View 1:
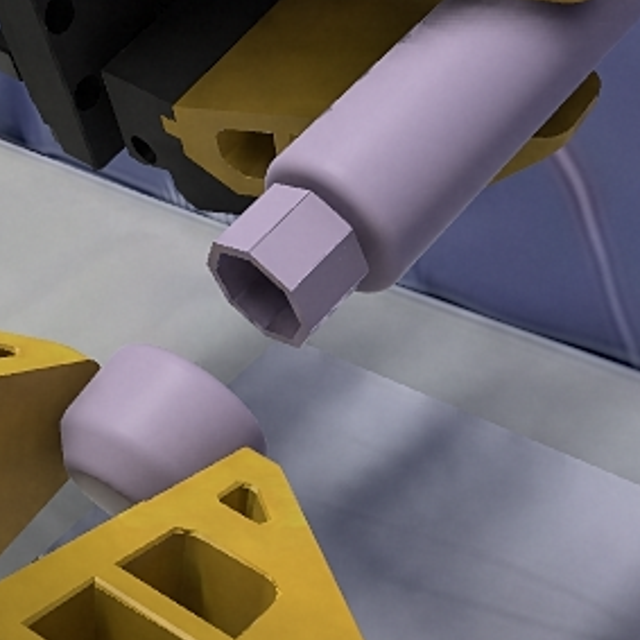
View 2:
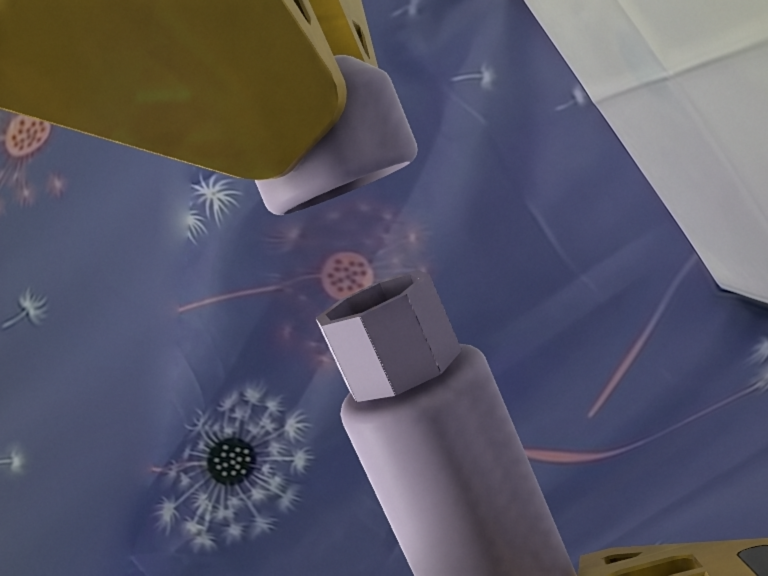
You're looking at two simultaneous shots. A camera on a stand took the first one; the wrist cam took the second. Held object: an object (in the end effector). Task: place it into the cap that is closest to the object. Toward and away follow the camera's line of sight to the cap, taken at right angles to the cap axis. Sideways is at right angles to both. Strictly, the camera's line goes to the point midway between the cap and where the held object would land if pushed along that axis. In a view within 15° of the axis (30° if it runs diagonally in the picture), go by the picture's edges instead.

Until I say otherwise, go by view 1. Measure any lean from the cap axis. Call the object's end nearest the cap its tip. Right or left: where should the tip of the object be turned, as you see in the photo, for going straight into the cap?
right
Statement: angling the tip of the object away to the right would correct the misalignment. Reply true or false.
true
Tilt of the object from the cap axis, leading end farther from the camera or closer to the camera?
Farther
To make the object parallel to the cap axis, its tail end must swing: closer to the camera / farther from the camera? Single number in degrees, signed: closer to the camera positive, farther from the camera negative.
-4
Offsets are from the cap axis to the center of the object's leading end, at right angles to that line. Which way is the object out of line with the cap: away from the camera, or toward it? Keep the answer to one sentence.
It is out of line toward the camera.
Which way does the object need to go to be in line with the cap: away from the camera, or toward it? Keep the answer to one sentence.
It needs to go away from the camera.
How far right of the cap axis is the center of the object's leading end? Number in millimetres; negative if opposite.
-1.9
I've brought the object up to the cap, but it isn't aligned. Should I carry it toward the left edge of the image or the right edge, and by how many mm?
The right edge, 1.9 mm
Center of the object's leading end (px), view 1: (257, 296)
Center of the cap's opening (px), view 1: (196, 400)
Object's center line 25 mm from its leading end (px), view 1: (382, 170)
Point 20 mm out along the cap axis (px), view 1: (289, 280)
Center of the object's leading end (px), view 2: (371, 296)
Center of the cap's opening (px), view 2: (346, 187)
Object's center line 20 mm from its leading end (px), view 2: (428, 425)
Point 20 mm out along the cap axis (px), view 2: (403, 325)
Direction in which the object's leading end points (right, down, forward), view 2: [-0.40, -0.90, -0.20]
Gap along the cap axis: 14.7 mm
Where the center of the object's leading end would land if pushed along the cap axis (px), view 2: (329, 194)
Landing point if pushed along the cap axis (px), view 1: (186, 386)
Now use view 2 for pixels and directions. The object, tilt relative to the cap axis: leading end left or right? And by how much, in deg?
1° left
